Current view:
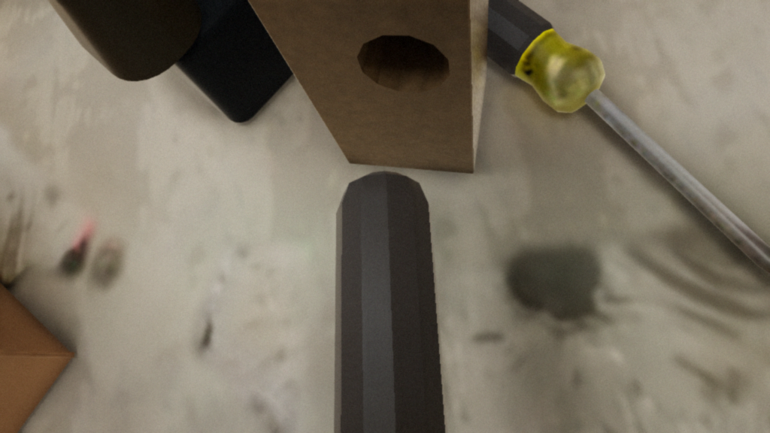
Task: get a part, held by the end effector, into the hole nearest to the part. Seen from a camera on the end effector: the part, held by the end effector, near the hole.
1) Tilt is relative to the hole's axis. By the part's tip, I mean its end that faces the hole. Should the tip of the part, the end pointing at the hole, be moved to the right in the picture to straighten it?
Yes
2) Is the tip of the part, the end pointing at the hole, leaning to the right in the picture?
No
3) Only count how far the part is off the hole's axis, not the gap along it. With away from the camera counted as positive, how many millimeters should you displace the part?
-5 mm
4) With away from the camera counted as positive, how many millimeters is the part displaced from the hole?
5 mm
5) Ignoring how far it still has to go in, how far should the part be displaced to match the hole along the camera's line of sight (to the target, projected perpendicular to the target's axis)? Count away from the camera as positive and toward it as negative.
-5 mm
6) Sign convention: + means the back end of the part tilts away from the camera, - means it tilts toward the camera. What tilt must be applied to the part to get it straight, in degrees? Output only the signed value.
+7
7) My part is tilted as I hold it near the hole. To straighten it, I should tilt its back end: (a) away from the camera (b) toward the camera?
a
